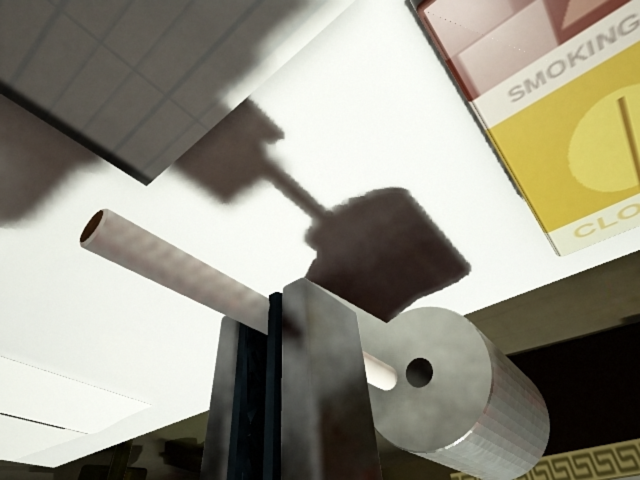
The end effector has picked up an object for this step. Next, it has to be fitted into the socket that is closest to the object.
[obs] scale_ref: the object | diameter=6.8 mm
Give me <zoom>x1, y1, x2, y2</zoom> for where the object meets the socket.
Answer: <zoom>350, 330, 460, 440</zoom>
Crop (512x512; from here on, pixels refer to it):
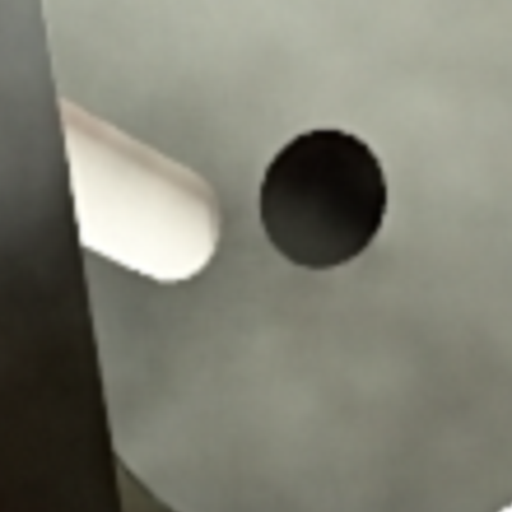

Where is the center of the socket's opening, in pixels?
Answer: (321, 197)

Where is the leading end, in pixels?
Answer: (175, 225)

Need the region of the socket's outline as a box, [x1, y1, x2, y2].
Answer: [259, 129, 386, 268]

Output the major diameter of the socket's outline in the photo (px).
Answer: 141

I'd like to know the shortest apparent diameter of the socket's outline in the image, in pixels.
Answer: 125

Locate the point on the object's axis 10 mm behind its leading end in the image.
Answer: (89, 181)

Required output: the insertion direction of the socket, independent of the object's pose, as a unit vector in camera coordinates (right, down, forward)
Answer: [0.62, 0.50, 0.60]

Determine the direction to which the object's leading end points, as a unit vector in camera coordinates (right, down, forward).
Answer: [0.61, 0.48, 0.63]

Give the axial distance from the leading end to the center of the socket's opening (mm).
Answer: 5.7

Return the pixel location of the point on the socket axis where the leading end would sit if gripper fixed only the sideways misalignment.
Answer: (278, 169)

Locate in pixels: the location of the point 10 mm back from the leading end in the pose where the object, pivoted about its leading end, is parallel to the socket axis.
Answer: (87, 175)

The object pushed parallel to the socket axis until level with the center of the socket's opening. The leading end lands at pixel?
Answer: (221, 251)

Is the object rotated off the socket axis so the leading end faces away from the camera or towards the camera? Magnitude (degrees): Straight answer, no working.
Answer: 2 deg away

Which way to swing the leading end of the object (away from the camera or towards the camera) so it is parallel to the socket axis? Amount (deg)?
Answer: 2 deg towards

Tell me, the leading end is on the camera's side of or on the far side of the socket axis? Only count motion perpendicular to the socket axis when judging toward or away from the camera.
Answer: far side

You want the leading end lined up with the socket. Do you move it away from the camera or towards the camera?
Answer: towards

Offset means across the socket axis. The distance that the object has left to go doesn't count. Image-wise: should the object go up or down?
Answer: Up

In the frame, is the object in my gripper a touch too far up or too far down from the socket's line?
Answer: down
